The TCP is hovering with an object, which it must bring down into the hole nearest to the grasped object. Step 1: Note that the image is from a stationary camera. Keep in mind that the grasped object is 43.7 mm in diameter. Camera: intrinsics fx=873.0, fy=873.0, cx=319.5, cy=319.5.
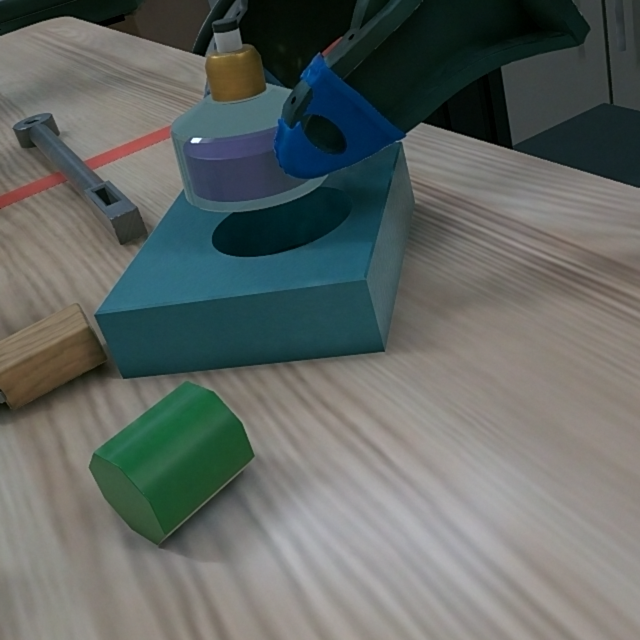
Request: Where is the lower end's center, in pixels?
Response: (257, 183)

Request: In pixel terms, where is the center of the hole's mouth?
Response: (281, 219)

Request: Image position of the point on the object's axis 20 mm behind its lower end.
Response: (244, 119)

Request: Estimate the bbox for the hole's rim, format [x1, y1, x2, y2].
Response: [211, 186, 352, 257]

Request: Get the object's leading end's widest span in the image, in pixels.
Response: 145

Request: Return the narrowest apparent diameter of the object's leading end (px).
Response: 49

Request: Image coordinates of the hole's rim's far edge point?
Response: (273, 193)

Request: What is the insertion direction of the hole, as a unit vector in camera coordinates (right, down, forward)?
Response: [0.25, 0.83, 0.51]

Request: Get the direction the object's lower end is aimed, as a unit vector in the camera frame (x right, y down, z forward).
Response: [0.16, 0.86, 0.48]

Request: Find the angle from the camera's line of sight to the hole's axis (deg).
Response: 67

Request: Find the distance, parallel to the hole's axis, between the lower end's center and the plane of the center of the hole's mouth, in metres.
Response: 0.0138 m

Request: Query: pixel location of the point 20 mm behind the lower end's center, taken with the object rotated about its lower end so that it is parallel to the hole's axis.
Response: (238, 121)

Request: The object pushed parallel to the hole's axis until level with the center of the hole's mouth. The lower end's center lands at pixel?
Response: (270, 224)

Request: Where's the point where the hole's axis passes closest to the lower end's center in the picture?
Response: (269, 179)

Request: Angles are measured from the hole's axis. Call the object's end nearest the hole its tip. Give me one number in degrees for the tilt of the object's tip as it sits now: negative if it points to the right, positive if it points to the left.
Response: +6°

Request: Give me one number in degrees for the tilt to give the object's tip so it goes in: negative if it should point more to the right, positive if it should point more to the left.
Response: -6°

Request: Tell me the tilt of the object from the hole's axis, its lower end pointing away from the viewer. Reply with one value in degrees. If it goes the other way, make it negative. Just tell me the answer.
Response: -1

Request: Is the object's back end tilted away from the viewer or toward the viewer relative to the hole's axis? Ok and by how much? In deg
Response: 1° away
